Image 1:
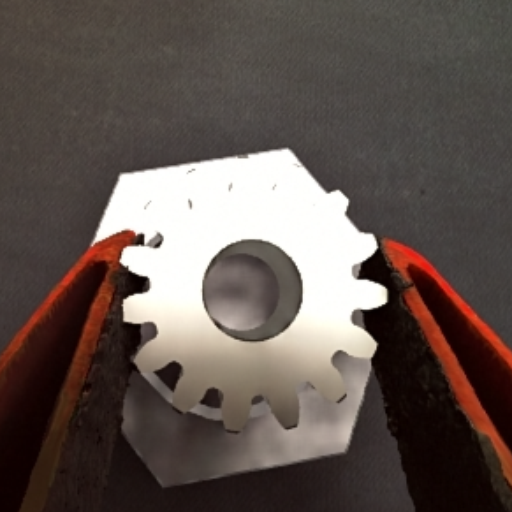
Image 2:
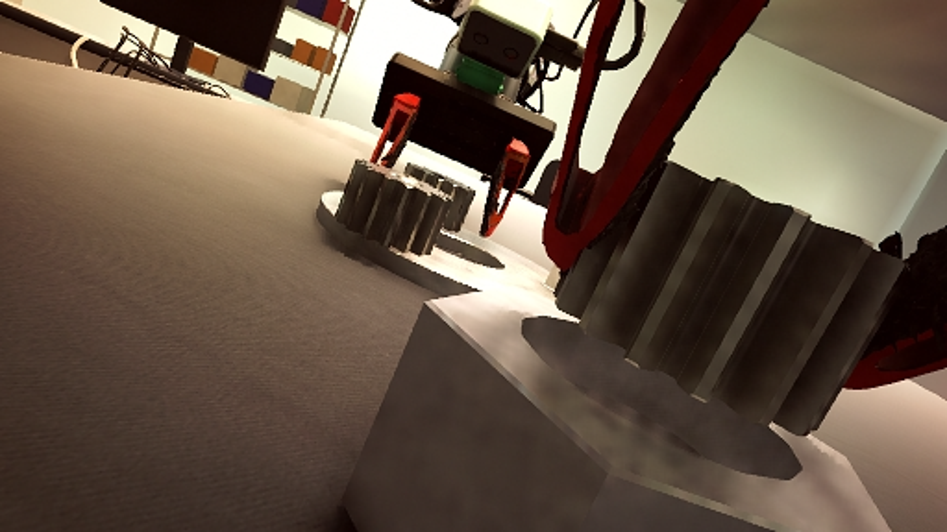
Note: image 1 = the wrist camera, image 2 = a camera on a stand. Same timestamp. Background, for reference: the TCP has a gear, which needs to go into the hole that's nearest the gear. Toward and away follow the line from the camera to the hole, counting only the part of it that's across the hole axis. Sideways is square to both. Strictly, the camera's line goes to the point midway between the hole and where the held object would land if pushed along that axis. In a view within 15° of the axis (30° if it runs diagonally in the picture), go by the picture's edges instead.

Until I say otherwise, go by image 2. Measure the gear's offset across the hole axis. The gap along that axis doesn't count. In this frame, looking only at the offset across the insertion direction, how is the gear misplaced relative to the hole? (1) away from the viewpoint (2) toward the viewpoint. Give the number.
1
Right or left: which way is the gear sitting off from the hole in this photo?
right
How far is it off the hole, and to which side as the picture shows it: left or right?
1 mm to the right
